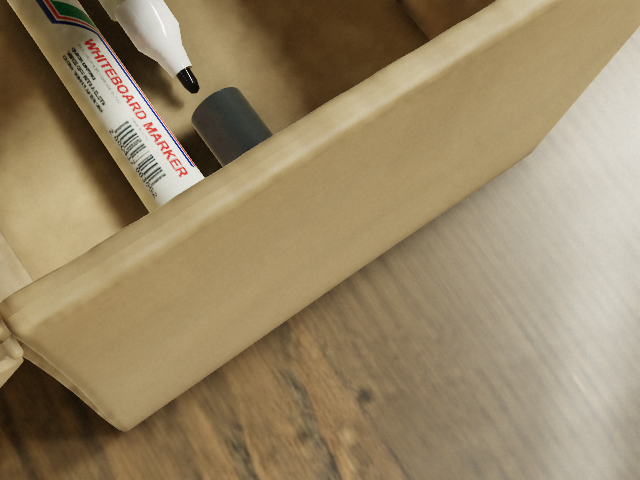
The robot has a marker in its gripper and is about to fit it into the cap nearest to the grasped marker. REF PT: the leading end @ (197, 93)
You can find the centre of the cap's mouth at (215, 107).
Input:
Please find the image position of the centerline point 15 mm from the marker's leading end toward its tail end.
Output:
(163, 44)

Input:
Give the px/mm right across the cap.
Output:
3.9

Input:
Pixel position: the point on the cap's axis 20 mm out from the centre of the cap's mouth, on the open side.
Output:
(172, 50)

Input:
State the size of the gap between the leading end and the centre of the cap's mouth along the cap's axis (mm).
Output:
6.6 mm

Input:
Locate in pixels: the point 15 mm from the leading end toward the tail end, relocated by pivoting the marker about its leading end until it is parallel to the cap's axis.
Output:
(165, 50)

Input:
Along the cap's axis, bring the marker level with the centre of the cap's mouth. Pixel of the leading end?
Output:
(211, 112)

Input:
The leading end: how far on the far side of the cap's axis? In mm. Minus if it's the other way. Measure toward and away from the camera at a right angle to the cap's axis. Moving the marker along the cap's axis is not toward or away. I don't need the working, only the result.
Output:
0.9

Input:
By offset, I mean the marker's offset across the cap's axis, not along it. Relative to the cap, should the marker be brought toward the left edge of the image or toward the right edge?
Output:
It should be brought toward the right edge.

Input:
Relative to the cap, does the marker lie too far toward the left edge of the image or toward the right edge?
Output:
It lies too far toward the left edge.

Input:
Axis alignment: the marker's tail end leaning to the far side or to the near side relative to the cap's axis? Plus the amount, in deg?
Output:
Near side, 15 degrees

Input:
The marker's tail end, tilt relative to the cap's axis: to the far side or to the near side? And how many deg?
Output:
Near side, 15 degrees

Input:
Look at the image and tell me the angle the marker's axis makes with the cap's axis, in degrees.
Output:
15 degrees
